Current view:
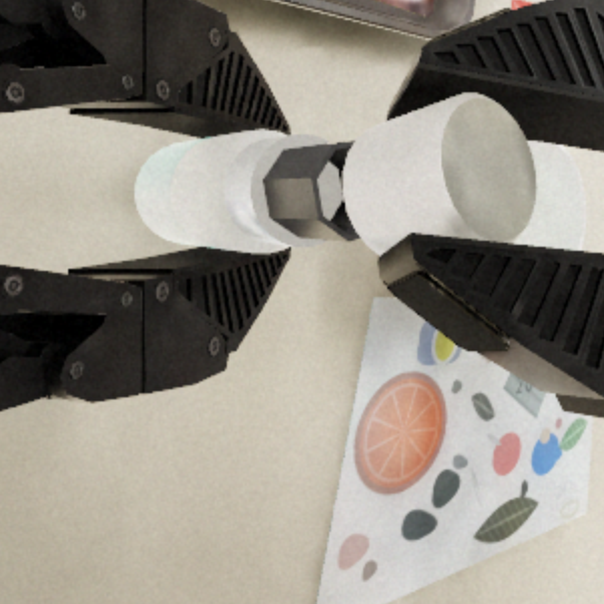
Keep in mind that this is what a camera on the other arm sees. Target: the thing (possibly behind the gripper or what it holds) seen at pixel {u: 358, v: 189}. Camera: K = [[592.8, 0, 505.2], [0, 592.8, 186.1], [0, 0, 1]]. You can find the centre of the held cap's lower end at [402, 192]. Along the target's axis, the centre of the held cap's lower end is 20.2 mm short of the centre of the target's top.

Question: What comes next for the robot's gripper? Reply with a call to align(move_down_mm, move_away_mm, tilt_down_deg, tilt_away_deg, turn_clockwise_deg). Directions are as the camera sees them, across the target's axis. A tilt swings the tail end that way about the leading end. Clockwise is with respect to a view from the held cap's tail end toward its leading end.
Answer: align(-0.7, 2.8, 9, -3, 0)
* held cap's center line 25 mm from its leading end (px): [490, 169]
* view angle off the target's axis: 34°
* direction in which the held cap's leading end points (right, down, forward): [-0.77, 0.17, 0.61]
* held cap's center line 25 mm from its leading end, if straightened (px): [487, 190]
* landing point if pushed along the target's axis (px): [348, 192]
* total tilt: 10°
